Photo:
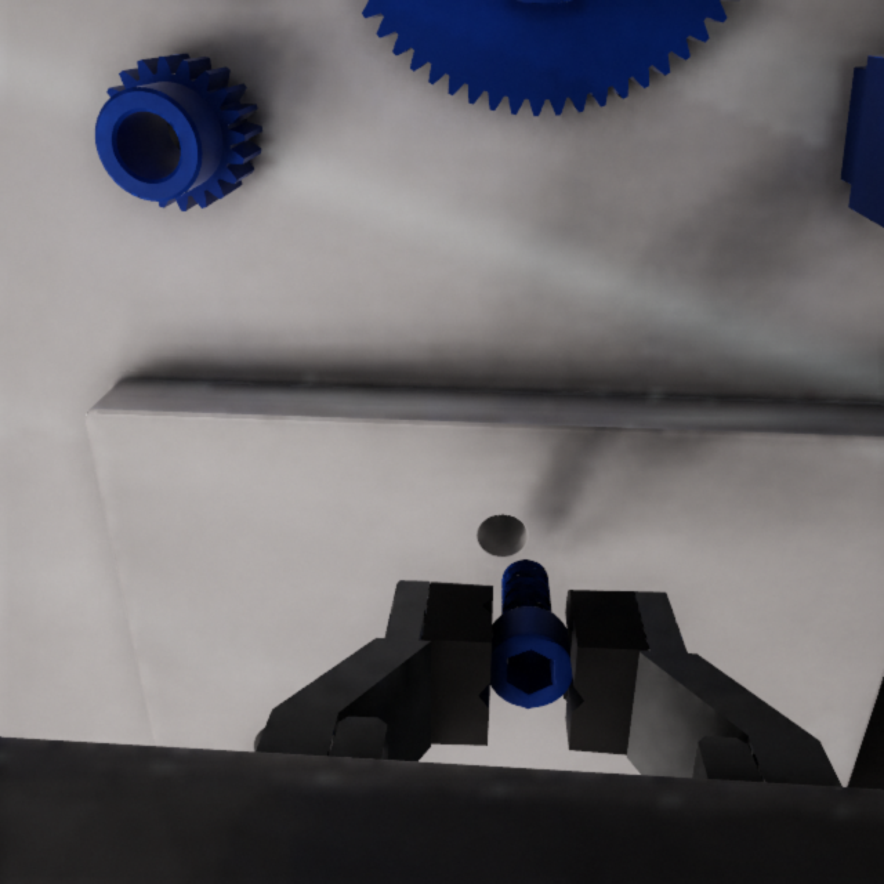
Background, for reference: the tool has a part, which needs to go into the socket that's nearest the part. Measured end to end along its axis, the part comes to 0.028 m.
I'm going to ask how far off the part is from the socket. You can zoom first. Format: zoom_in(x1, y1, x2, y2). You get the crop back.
zoom_in(350, 460, 670, 780)
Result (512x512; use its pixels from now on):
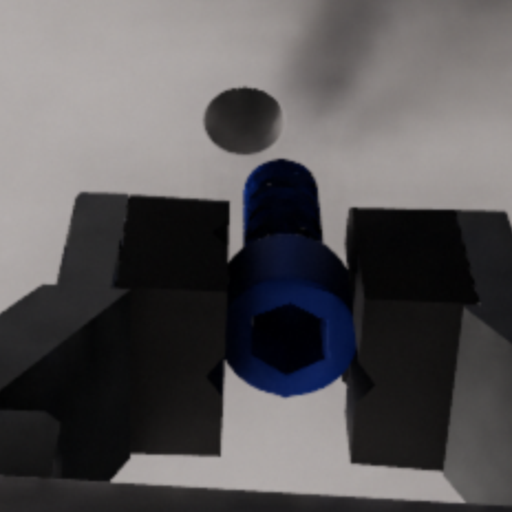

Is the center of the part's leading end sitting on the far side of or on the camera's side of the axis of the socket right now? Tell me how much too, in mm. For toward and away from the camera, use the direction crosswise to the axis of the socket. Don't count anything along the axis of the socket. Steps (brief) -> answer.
Leading end at x=280, y=189, socket at x=244, y=121
Gap along the axis ≈ 8.4 mm
Pushed straight in, it lands at x=279, y=146
Its miss has a component of 24.5 px away from the camera
Scale that way ≈ 7.23 px/mm
Offset = 24.5 / 7.23 = 3.4 mm
So: Far side, 3.4 mm

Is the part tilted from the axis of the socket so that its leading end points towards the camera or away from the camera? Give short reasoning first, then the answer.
Leading end at x=280, y=189
20 mm back along its center line: x=285, y=288
If it were straight, that would be at x=284, y=315
The difference has a component of 24.5 px towards the camera
At about 8.05 px/mm, that's 24.5 / 8.05 = 3.0 mm
Its tail end leans asin(3.0 / 20) = 9° that way, so its leading end points away from the camera
So: Away
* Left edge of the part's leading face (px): x=243, y=189
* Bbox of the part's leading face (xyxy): [243, 156, 317, 222]
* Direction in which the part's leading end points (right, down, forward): [0.07, -0.32, 0.95]
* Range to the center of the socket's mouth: 15.4 cm
